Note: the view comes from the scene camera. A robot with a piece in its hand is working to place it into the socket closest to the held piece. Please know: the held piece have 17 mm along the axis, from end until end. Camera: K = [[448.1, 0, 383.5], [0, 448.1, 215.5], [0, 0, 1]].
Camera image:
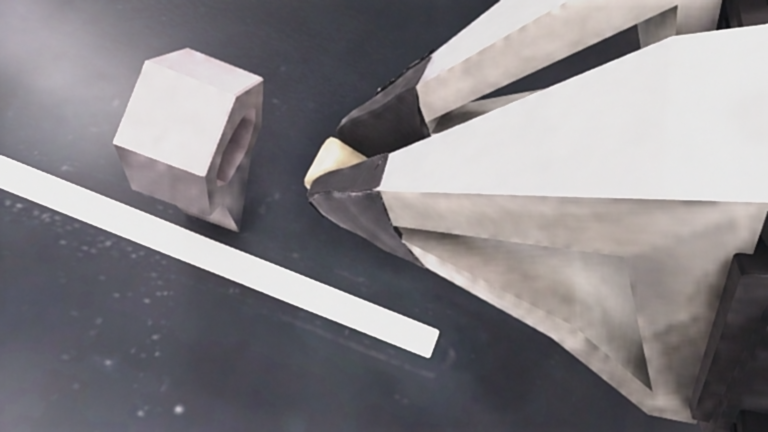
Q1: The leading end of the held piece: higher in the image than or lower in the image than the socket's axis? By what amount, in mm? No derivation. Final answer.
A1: higher, 4.0 mm
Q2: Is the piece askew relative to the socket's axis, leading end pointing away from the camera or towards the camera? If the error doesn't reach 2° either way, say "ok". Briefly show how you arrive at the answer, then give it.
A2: If it were straight, the piece would be seen about 85° from end-on
It's seen about 94° from end-on
Its tail end leans 94 - 85 = 9° away from the camera, so its leading end points towards the camera
So: towards
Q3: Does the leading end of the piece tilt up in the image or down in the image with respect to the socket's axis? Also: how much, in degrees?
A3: up, 10°
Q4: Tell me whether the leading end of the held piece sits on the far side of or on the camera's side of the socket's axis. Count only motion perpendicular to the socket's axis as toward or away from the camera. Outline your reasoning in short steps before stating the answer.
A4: Leading end at [315, 159], socket at [237, 147]
Gap along the axis ≈ 16.1 mm
Pushed straight in, it lands at [254, 135]
Its miss has a component of 12.2 px away from the camera
Scale that way ≈ 1.06 px/mm
Offset = 12.2 / 1.06 = 11.5 mm
So: far side
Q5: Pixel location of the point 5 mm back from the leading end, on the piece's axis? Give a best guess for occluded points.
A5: [332, 169]
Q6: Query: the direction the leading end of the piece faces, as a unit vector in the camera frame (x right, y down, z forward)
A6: [-0.83, -0.49, -0.25]
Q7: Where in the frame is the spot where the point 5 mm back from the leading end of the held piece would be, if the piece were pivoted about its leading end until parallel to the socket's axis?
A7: [334, 166]
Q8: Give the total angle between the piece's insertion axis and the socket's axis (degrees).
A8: 14°
